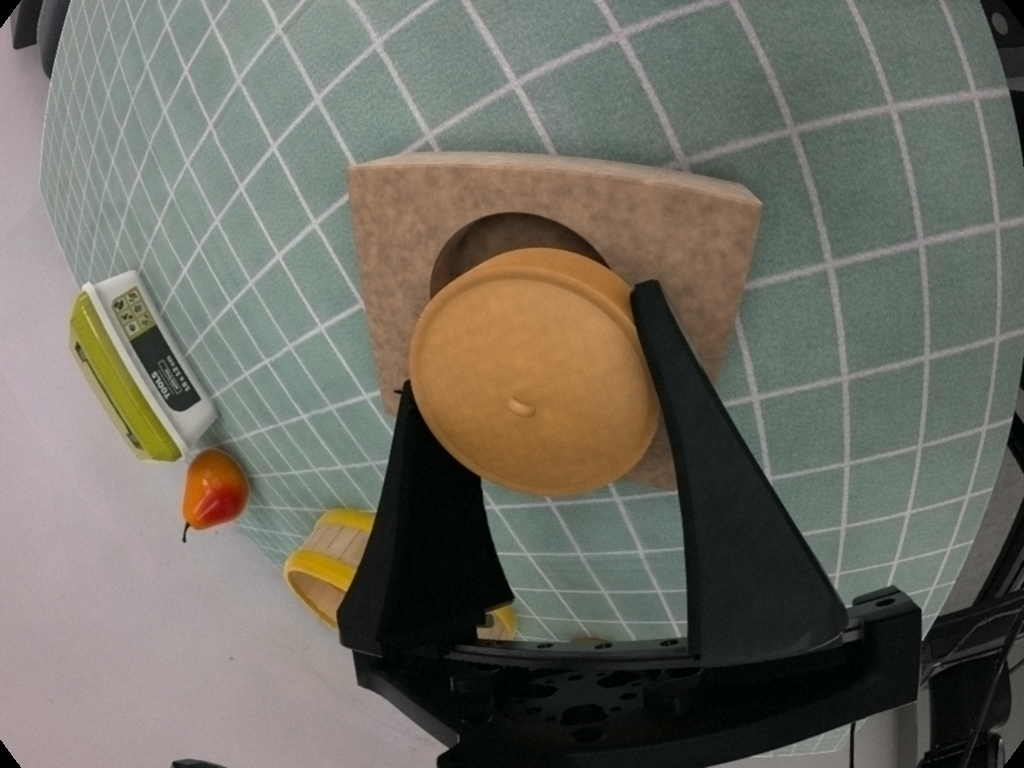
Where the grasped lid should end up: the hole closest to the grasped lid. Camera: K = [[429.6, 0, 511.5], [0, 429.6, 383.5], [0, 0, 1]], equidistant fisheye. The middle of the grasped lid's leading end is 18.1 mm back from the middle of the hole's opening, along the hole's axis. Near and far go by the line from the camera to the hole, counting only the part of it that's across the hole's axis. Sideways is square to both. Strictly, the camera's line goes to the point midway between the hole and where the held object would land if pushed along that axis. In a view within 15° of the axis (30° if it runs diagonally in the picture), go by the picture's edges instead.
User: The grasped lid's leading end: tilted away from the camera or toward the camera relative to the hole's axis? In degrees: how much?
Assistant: 6° away
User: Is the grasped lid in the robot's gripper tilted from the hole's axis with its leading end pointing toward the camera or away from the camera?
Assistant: away
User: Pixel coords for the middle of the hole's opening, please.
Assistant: (520, 314)
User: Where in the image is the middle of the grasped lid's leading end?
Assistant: (544, 364)
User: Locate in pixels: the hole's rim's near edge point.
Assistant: (574, 231)
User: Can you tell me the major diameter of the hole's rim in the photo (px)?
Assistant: 207
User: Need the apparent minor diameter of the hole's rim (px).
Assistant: 175
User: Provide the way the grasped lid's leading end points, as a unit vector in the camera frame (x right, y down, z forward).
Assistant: [0.31, -0.47, 0.82]
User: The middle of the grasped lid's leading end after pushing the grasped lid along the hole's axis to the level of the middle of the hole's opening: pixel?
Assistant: (562, 332)
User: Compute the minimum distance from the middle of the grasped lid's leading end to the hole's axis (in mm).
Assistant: 14
